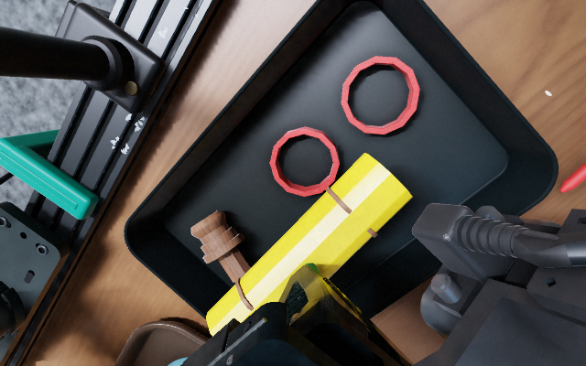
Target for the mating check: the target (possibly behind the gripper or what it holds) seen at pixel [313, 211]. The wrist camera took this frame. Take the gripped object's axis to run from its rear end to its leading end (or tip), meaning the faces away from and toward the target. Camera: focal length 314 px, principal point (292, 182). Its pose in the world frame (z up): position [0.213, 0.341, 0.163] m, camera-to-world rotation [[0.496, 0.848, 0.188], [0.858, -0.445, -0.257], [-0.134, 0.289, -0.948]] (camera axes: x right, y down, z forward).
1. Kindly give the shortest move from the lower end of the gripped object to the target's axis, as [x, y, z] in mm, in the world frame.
[-19.1, 14.7, 0.0]
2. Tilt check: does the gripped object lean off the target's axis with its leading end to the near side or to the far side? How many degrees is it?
5.2° to the far side
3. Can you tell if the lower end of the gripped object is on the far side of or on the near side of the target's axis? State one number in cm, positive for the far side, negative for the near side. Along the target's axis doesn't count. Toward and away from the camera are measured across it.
2.41
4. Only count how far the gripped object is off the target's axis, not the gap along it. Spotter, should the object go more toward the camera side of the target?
Yes
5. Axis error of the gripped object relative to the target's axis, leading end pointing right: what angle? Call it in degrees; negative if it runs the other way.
-12.1
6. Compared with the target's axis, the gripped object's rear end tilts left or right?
right
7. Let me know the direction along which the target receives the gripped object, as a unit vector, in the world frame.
[0.00, 0.00, -1.00]
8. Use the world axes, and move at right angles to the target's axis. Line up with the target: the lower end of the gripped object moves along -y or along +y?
+y
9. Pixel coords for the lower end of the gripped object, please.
(305, 255)
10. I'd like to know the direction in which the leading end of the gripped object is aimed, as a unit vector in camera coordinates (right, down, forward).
[-0.09, -0.24, 0.97]
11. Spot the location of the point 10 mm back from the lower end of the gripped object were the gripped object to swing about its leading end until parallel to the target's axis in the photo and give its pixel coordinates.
(304, 263)
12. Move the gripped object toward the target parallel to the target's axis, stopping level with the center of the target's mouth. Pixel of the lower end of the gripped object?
(308, 242)
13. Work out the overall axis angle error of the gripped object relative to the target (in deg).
13.1
